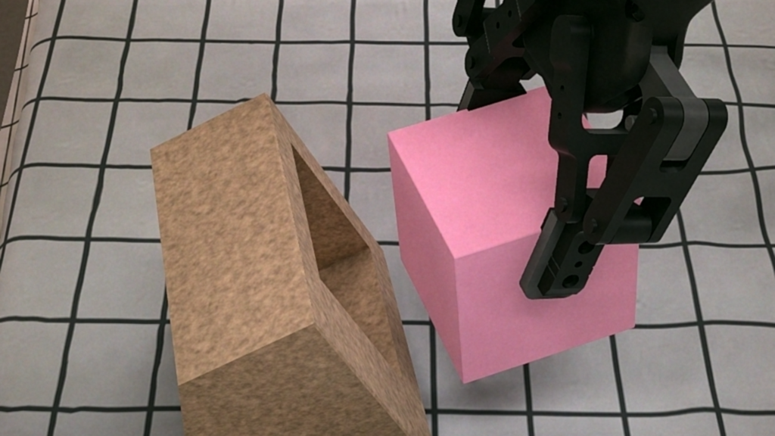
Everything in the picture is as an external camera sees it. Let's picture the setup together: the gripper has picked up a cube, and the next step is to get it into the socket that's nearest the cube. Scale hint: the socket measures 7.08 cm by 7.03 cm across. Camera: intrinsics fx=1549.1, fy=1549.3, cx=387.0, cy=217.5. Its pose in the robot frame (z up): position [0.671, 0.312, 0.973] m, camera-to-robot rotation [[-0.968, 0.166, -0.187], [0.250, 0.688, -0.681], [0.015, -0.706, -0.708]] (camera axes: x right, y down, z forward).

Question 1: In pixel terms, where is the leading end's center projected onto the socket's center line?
[412, 231]
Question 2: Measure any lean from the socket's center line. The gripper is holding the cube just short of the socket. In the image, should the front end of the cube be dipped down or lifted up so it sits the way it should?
down
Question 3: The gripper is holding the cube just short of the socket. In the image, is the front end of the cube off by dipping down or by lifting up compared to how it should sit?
up
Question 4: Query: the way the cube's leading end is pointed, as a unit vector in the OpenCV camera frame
[-0.94, 0.29, -0.18]
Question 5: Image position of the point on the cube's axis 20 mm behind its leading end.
[474, 243]
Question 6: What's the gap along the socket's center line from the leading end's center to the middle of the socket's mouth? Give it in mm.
28 mm
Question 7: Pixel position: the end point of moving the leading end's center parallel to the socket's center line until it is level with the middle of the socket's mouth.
[359, 289]
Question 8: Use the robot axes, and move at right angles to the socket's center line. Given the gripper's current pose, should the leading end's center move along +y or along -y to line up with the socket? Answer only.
-y
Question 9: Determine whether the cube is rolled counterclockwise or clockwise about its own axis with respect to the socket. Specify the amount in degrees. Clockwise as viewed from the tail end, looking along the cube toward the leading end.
1° counterclockwise
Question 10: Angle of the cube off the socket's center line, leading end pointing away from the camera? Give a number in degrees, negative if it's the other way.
-21
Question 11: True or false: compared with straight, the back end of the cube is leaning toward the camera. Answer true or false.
false
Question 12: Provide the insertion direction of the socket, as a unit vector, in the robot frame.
[0.90, -0.06, -0.44]
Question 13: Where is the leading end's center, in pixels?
[424, 258]
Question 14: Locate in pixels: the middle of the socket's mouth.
[346, 262]
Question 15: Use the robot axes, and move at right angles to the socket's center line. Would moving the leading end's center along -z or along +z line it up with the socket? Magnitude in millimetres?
6 mm +z
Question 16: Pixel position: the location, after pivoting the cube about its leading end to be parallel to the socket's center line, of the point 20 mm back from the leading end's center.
[473, 236]
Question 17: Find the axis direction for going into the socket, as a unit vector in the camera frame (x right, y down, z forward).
[-0.89, 0.42, 0.18]
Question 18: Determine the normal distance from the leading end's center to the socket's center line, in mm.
11
